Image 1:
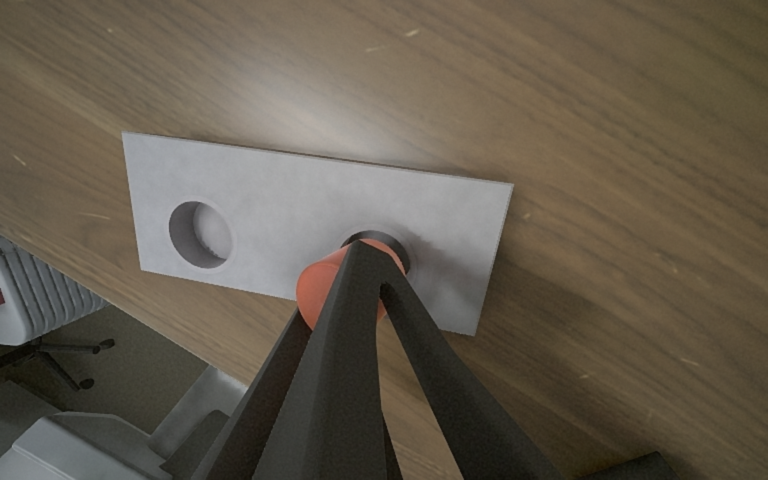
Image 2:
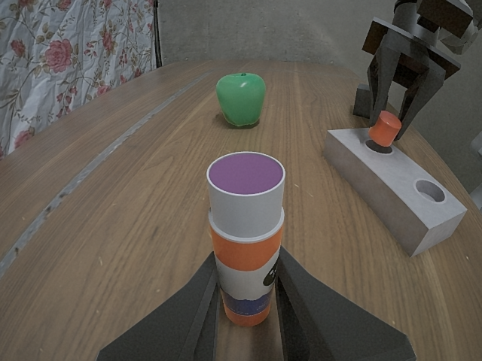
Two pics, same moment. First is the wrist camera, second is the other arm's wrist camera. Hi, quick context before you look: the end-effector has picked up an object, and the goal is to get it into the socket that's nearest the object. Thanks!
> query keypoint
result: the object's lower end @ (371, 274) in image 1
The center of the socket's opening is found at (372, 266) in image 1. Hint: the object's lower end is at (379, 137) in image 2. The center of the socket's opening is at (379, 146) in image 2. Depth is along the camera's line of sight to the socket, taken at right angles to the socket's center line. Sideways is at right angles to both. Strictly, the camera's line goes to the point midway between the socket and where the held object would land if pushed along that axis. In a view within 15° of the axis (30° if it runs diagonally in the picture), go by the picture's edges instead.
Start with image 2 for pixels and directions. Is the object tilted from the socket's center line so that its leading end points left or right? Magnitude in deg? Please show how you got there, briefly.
Leading end at (379, 137)
20 mm back along its center line: (388, 122)
If it were straight, that would be at (384, 119)
The difference has a component of 5.0 px right
At about 0.98 px/mm, that's 5.0 / 0.98 = 5.1 mm
Its tail end leans asin(5.1 / 20) = 15° that way, so its leading end points left
Final answer: 15° left
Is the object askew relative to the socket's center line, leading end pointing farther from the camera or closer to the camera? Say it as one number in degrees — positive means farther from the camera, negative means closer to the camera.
9
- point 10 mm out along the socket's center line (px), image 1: (367, 276)
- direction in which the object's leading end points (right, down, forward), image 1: [0.44, -0.26, 0.86]
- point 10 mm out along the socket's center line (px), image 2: (381, 137)
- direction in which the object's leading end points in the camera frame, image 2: [-0.10, 0.61, 0.78]
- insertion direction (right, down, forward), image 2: [0.02, 0.81, 0.59]
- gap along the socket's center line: 10.0 mm
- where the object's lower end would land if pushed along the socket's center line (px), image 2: (377, 145)
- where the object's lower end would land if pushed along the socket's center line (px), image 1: (376, 264)
